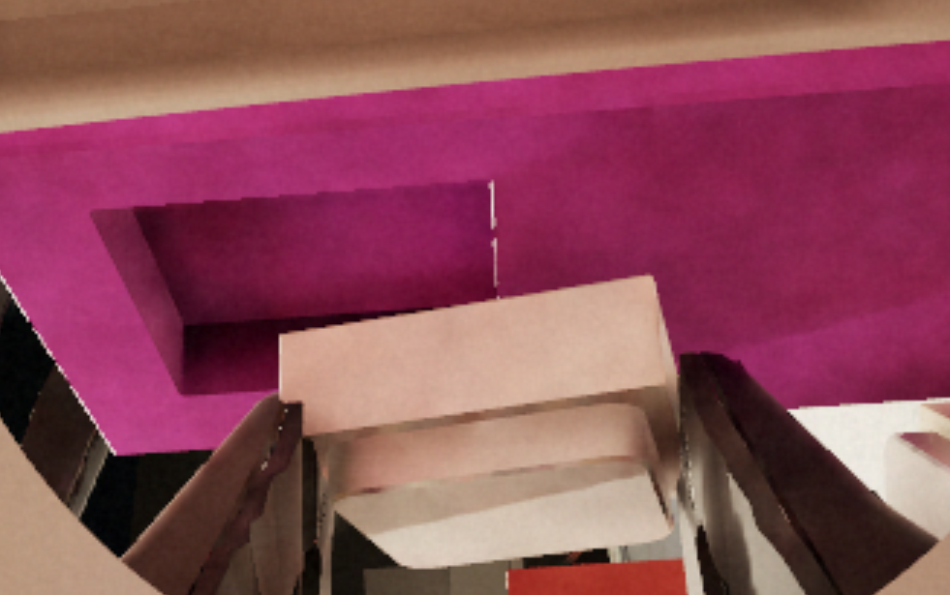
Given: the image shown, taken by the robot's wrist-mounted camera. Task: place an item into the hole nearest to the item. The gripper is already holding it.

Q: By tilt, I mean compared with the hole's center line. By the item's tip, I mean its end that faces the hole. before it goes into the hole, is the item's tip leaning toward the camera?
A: yes
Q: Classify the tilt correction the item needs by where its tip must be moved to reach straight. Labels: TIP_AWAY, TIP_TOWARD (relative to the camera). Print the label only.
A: TIP_AWAY
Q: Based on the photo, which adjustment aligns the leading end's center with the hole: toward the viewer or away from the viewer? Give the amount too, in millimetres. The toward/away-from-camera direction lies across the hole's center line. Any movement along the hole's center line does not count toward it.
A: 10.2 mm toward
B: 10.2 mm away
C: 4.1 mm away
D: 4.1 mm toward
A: D
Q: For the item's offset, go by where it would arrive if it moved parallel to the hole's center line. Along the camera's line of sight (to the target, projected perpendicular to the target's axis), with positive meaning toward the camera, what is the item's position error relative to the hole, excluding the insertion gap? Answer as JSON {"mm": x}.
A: {"mm": -4.1}
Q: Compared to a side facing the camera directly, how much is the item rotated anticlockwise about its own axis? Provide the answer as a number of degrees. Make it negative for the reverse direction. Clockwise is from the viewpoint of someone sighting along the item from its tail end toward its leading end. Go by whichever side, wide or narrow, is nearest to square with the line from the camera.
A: +10
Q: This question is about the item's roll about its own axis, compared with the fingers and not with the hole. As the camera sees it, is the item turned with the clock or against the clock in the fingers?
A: against
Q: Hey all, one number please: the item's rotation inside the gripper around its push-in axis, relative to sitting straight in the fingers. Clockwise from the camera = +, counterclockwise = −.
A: -9°
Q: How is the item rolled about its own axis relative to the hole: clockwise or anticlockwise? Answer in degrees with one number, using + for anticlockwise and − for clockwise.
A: +11
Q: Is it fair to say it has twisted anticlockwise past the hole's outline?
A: Yes
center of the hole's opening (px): (317, 301)
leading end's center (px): (499, 372)
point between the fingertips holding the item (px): (500, 426)
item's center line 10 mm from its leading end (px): (507, 475)
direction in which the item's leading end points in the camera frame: [-0.05, -0.93, 0.35]
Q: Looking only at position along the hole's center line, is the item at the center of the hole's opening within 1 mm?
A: no
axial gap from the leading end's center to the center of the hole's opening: 5.9 mm
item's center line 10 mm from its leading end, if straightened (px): (506, 470)
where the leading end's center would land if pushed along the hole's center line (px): (495, 317)
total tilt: 6°
